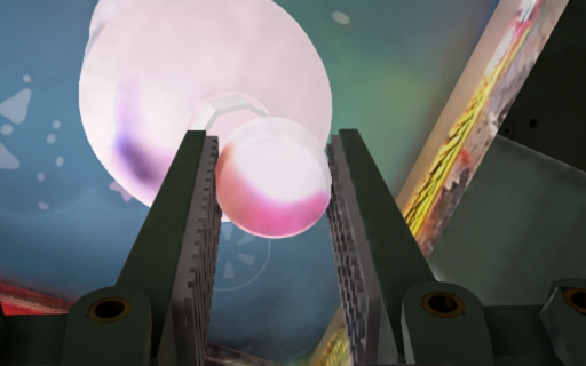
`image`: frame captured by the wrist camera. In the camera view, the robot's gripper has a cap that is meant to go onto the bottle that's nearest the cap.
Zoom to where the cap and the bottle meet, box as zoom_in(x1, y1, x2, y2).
zoom_in(160, 40, 390, 270)
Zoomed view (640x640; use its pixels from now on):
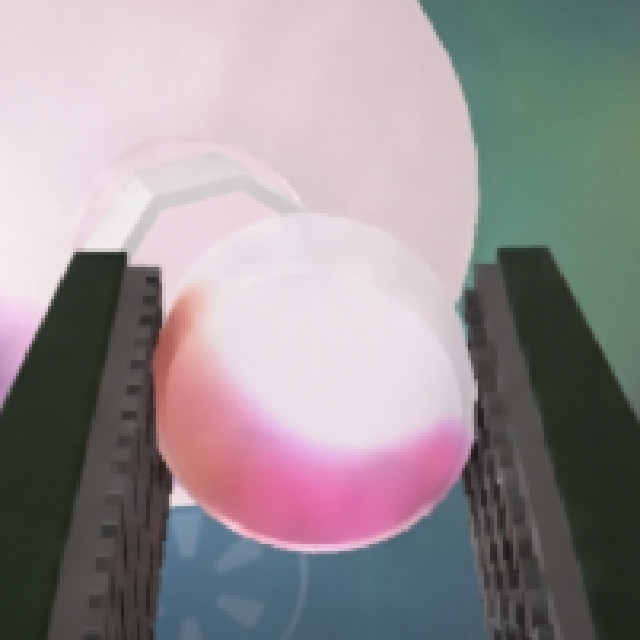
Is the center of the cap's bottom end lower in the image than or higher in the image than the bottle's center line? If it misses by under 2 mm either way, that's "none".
lower
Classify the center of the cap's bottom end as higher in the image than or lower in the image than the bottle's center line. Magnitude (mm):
4.3 mm lower
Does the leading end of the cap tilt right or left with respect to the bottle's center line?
right
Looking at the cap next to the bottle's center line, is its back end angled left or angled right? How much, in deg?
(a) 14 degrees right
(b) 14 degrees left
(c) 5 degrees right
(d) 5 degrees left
b
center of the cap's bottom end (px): (314, 357)
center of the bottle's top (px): (223, 293)
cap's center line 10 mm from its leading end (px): (314, 389)
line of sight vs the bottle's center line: 19 degrees
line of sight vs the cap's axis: 16 degrees
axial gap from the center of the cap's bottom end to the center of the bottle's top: 8.4 mm
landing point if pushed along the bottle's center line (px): (292, 331)
